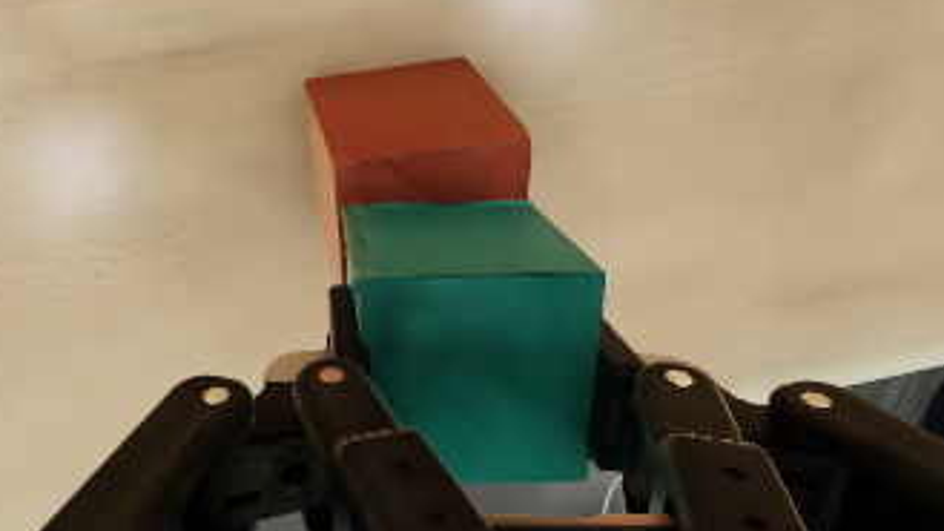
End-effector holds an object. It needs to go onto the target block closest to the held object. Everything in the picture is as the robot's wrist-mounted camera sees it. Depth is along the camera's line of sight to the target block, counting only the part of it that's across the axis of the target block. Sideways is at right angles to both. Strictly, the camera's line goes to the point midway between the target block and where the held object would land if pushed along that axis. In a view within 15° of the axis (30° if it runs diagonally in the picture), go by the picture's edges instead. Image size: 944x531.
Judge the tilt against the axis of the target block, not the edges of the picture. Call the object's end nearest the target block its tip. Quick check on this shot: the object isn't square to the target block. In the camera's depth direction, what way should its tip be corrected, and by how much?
Toward the camera, 19°
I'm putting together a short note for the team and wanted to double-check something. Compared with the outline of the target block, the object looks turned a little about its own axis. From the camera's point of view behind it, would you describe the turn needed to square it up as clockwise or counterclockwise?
Counterclockwise
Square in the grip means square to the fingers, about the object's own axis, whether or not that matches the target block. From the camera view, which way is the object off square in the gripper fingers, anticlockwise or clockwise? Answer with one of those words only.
anticlockwise
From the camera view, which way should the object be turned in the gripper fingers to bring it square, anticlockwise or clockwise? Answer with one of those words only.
clockwise
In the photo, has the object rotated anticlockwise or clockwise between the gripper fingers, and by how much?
It has rotated 2° anticlockwise between the fingers.
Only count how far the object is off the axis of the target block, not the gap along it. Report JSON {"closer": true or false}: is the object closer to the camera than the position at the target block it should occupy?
{"closer": false}
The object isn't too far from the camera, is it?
Yes, it is.
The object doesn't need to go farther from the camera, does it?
No, it doesn't.
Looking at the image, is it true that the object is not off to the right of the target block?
Yes
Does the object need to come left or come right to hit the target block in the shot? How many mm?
Right, 5 mm
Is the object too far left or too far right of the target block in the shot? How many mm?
Left, 5 mm
